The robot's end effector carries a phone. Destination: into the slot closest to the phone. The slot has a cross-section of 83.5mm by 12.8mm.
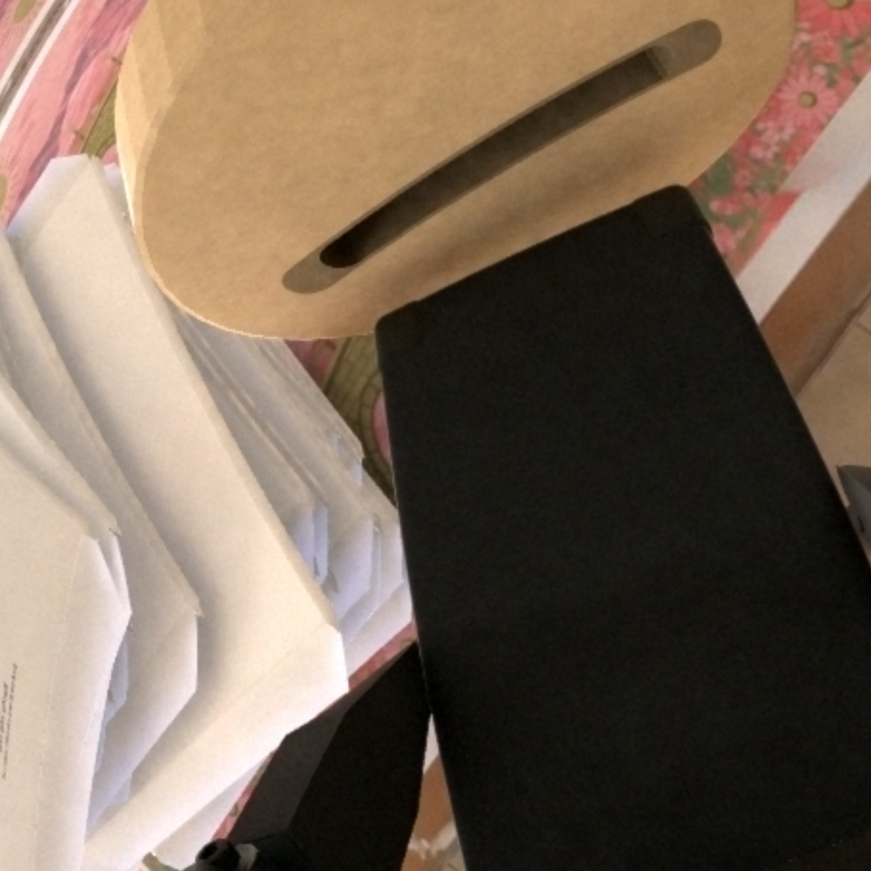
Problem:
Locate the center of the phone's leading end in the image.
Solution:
[526, 255]
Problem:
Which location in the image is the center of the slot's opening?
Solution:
[489, 156]
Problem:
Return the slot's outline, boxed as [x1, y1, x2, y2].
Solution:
[310, 37, 680, 272]
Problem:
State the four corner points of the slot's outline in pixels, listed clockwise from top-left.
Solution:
[310, 258], [668, 37], [680, 70], [343, 272]
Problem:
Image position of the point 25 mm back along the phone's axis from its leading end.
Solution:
[548, 329]
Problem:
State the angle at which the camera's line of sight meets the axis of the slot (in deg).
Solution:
57.2
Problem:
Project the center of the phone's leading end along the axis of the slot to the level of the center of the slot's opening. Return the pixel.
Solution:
[510, 223]
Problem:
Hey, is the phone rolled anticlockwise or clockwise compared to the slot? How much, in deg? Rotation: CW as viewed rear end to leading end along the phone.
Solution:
6.4° clockwise
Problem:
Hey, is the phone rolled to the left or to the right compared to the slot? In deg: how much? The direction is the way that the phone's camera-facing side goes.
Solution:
6.4° right
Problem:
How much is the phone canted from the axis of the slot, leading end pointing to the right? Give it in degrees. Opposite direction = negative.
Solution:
6.0
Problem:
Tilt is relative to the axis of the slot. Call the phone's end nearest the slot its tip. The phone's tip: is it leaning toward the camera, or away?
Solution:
away
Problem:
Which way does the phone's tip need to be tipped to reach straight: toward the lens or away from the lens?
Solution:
Toward the lens, by 23.9°.
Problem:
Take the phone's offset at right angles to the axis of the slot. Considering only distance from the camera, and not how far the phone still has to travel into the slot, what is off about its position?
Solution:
It is too far from the camera
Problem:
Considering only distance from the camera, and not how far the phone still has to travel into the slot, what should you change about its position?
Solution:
Move it closer to the camera
